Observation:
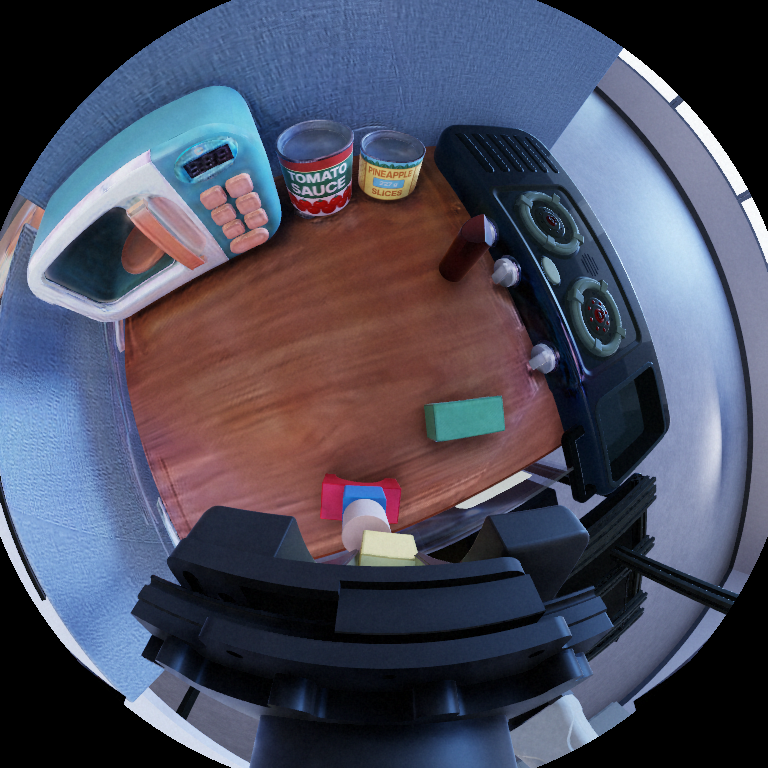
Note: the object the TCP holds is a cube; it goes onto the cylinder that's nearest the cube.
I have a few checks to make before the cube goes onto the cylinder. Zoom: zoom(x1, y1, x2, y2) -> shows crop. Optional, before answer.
zoom(310, 490, 440, 620)
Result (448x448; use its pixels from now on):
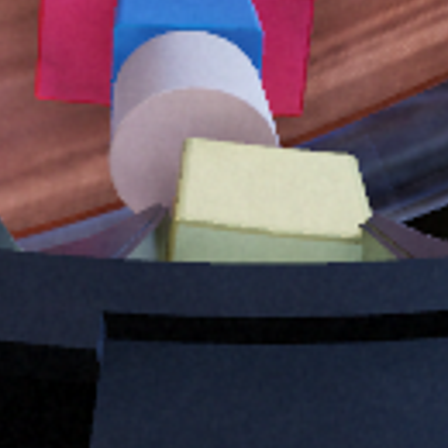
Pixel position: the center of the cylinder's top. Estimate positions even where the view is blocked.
(195, 163)
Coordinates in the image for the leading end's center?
(257, 222)
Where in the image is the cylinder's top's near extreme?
(181, 86)
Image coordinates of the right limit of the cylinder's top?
(281, 149)
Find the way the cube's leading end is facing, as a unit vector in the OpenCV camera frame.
[0.00, 0.07, 1.00]
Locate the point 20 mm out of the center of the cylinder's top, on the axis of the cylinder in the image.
(202, 220)
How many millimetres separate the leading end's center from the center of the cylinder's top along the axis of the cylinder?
3 mm
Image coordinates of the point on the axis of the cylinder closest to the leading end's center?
(196, 171)
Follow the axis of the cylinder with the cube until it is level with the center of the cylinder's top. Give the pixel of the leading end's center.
(255, 214)
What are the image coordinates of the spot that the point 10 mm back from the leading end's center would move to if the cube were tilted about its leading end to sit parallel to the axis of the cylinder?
(264, 252)
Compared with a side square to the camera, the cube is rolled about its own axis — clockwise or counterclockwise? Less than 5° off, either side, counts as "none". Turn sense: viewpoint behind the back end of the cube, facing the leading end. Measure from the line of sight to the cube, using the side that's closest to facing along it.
clockwise
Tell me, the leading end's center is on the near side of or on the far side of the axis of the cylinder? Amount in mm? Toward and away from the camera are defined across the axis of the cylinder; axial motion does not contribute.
far side, 12 mm
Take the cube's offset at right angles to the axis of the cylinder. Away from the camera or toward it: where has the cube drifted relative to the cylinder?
Away from it
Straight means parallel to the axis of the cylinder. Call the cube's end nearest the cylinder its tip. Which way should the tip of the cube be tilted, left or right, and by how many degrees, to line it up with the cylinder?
Left, 6 degrees
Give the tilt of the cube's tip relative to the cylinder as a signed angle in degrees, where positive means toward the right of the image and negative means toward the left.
+6°
